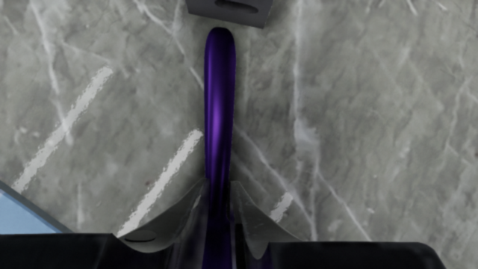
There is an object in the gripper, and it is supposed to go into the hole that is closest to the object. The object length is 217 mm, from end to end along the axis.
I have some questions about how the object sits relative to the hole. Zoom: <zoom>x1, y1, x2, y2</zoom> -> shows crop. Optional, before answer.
<zoom>160, 0, 320, 160</zoom>
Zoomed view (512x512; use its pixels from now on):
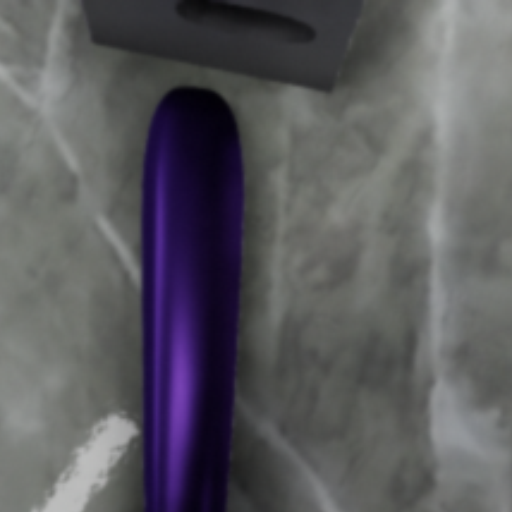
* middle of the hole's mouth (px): (245, 22)
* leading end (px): (194, 89)
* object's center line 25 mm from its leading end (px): (190, 235)
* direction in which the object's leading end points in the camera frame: [0.03, -1.00, 0.01]
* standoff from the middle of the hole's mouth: 7.3 mm
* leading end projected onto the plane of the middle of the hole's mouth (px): (201, 47)
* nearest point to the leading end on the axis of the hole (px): (237, 67)
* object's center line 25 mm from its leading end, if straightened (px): (167, 231)
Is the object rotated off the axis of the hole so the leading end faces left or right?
left
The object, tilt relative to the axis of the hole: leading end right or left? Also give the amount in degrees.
left, 9°
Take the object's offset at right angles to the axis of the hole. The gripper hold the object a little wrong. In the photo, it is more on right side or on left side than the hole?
Left side
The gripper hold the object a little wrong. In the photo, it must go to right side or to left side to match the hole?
Right side
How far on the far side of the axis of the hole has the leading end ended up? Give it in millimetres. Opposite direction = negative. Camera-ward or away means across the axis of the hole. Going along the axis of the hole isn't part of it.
12.2
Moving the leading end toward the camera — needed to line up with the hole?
yes
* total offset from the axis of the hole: 13.7 mm
